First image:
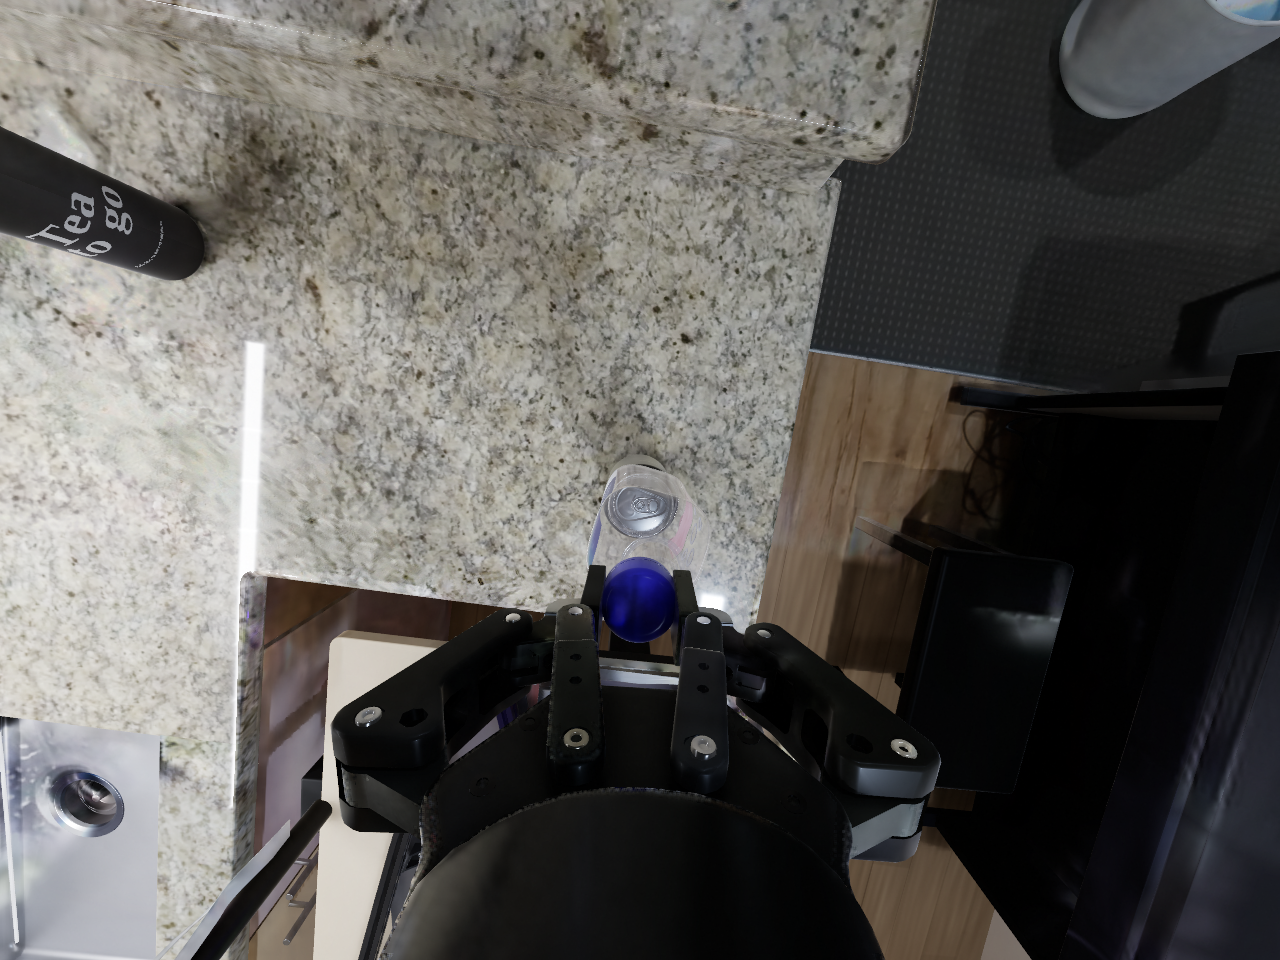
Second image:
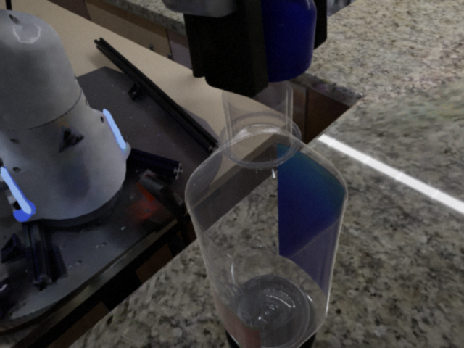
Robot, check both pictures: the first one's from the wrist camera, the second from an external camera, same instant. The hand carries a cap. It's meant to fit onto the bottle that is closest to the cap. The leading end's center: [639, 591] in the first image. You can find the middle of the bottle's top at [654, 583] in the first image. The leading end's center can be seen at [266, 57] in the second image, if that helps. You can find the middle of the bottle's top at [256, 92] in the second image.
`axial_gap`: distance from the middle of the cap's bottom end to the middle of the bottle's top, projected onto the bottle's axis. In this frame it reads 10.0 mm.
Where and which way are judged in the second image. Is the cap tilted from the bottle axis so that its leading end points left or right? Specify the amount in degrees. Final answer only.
left, 4°
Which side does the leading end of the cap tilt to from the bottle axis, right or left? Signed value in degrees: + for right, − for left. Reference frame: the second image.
-4
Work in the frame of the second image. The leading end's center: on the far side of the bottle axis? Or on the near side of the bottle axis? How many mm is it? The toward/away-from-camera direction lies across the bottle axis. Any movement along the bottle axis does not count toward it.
far side, 5.8 mm
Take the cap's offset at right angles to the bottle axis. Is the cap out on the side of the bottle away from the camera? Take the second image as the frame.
Yes
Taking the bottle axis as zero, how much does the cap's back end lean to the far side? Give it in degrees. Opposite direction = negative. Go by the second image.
-1
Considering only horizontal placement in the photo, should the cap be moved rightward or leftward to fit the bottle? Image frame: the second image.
It should be moved leftward.
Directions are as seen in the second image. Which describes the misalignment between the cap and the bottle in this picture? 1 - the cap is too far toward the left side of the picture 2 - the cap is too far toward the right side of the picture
2
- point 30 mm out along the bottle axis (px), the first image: [658, 612]
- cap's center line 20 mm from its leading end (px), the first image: [639, 608]
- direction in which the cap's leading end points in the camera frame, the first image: [0.00, -0.08, 1.00]
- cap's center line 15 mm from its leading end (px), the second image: [268, 15]
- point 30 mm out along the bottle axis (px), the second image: [252, 7]
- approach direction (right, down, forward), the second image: [0.09, 0.69, 0.71]
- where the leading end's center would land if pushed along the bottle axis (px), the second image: [267, 82]
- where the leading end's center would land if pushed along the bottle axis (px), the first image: [638, 583]
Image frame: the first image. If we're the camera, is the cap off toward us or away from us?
toward us
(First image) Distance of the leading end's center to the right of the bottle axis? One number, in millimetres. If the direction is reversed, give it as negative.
-7.0
